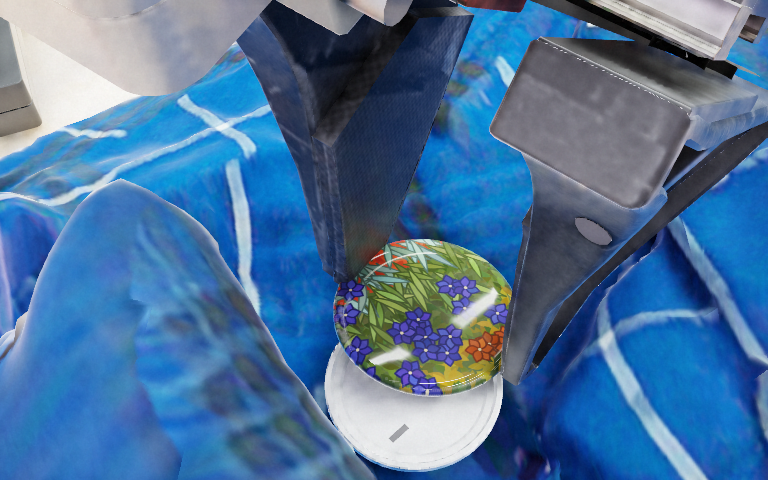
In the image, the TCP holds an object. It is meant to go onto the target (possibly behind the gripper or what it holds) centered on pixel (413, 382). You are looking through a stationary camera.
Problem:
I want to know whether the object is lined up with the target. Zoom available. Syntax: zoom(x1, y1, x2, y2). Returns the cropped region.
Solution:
zoom(190, 50, 620, 480)
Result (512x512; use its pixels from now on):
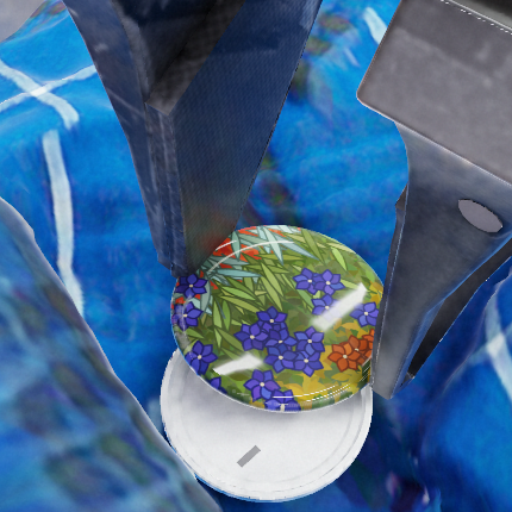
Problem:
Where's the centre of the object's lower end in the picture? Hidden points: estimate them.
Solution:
[281, 317]
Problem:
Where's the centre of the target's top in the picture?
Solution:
[266, 395]
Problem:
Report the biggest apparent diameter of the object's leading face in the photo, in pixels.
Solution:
222
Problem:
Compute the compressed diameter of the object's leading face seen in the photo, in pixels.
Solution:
180
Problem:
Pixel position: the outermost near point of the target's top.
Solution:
[259, 499]
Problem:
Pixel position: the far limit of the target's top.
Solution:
[272, 301]
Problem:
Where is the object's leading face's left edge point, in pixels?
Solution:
[170, 306]
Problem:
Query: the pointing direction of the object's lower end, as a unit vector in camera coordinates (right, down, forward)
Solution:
[-0.07, 0.63, 0.77]
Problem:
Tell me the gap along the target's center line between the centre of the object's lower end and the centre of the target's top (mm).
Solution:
8.9
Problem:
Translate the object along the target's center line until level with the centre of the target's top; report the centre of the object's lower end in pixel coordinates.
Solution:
[280, 337]
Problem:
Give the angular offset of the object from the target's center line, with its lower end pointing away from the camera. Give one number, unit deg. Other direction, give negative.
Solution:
-8.7
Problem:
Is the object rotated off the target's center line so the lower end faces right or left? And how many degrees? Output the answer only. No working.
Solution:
3.8° left
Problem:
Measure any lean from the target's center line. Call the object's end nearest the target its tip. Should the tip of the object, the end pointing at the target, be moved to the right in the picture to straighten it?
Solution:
Yes
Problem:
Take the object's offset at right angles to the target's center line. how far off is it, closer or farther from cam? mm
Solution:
farther, 12.8 mm
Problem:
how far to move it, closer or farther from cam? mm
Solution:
closer, 12.8 mm
